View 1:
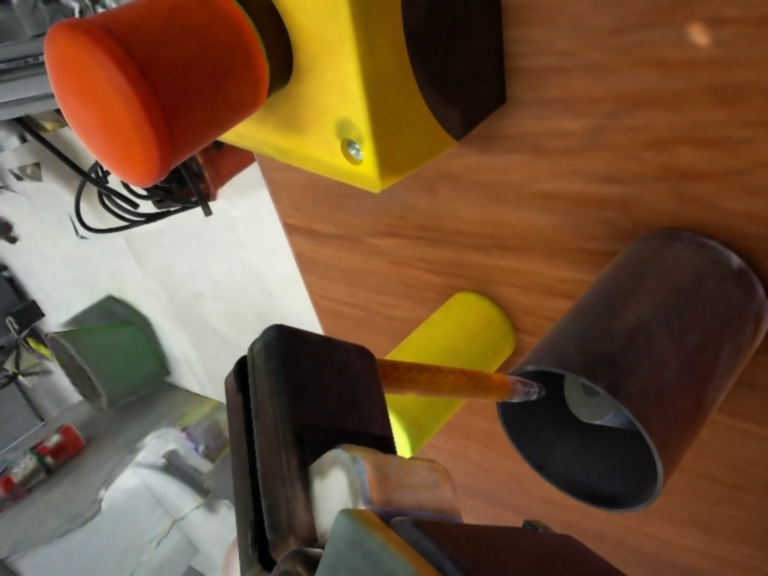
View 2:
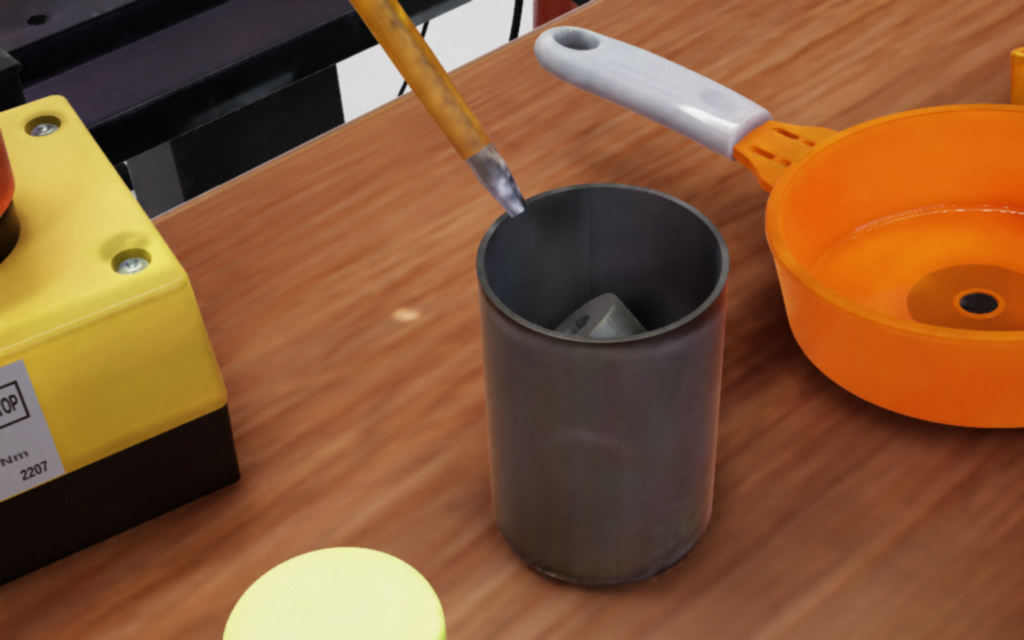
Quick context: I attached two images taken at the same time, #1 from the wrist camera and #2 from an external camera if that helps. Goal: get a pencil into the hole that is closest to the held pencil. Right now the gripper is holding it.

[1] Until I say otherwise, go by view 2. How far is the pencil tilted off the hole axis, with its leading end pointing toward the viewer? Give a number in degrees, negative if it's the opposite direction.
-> +1
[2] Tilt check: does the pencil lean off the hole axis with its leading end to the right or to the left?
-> left
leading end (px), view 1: (539, 391)
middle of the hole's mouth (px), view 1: (592, 383)
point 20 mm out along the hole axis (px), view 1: (533, 372)
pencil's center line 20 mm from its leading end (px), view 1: (476, 385)
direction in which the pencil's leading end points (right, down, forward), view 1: [0.77, 0.15, 0.62]
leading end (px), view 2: (519, 211)
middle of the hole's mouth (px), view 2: (574, 328)
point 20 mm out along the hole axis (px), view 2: (500, 245)
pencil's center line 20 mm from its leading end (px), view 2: (453, 115)
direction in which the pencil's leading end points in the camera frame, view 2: [0.57, 0.80, 0.21]
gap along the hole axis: 22.2 mm
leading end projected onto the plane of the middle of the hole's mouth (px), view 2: (602, 305)
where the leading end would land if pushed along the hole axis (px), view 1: (605, 403)
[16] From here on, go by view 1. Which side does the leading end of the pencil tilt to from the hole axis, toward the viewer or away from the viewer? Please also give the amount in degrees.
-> 6° away
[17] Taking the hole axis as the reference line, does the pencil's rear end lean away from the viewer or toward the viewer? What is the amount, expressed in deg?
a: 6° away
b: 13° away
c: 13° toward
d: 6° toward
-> d
